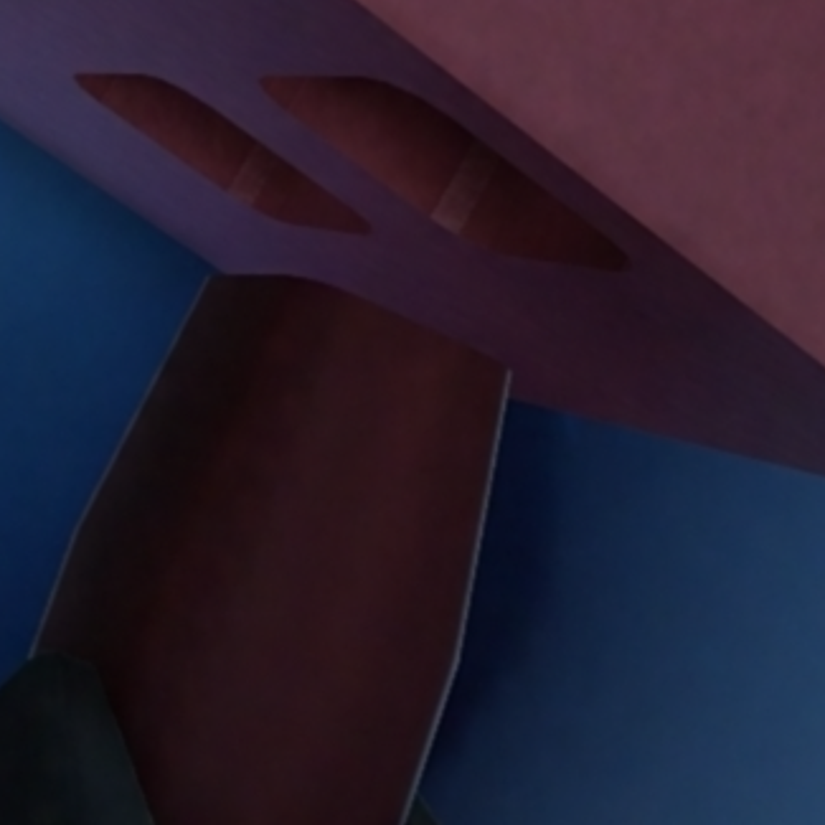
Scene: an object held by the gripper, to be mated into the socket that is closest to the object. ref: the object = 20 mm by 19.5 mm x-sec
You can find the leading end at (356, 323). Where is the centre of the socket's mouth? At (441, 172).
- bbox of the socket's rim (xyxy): [236, 74, 660, 278]
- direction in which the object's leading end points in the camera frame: [0.33, -0.93, 0.14]
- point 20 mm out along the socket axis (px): (282, 449)
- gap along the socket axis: 11.3 mm
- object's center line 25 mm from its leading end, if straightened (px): (148, 685)
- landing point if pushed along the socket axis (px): (447, 165)
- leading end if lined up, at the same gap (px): (352, 328)
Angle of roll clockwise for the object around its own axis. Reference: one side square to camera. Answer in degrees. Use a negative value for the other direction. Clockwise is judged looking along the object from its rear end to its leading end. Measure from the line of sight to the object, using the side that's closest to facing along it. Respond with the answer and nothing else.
29
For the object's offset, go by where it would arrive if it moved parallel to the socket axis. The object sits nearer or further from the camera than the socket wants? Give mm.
Nearer, 2.4 mm.
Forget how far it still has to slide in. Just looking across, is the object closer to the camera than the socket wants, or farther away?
closer
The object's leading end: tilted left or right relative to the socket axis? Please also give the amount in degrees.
left, 11 degrees
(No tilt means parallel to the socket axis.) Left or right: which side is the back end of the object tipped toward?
Right
